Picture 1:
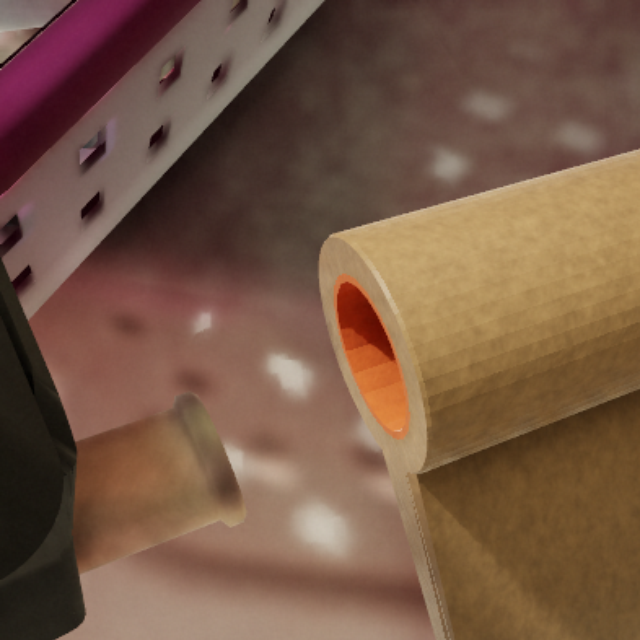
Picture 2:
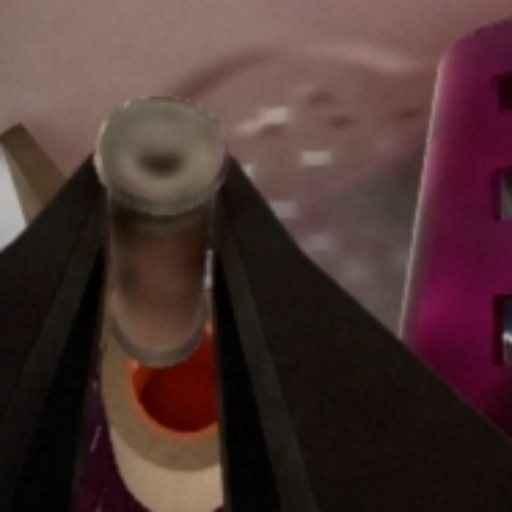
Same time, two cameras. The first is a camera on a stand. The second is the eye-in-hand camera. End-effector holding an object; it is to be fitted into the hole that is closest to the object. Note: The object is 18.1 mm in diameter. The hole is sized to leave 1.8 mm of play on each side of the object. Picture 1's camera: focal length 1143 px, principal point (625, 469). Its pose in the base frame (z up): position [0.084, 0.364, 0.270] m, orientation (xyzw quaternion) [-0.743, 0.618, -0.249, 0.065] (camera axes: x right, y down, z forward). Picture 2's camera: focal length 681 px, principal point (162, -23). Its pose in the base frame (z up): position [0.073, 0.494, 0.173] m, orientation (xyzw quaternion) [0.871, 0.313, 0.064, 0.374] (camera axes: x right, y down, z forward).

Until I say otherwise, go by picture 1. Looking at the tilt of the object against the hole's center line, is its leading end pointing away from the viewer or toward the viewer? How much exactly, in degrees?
3.5° toward
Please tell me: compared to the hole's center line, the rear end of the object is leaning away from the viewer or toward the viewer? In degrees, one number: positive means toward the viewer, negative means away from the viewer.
-3.5
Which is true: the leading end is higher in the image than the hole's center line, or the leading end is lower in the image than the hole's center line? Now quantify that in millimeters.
6 mm lower
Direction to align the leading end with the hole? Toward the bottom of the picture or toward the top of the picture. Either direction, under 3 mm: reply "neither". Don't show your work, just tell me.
up
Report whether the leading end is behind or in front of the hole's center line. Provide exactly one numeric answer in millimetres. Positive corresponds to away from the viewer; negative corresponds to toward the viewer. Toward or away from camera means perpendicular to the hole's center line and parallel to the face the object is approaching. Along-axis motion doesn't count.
0
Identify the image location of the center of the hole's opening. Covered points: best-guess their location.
(370, 358)
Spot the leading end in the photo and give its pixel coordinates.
(221, 455)
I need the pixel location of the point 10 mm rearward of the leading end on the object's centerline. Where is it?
(143, 483)
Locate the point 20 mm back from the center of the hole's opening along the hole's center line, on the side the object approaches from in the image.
(229, 405)
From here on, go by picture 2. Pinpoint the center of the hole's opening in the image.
(184, 370)
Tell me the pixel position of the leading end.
(158, 315)
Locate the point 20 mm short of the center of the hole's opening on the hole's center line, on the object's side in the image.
(186, 337)
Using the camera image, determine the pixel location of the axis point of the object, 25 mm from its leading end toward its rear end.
(160, 247)
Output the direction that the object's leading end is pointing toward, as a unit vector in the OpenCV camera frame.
[-0.01, 0.76, 0.65]
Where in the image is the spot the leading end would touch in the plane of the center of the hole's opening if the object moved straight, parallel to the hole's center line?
(159, 356)
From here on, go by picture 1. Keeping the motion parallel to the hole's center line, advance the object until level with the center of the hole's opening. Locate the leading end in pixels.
(385, 397)
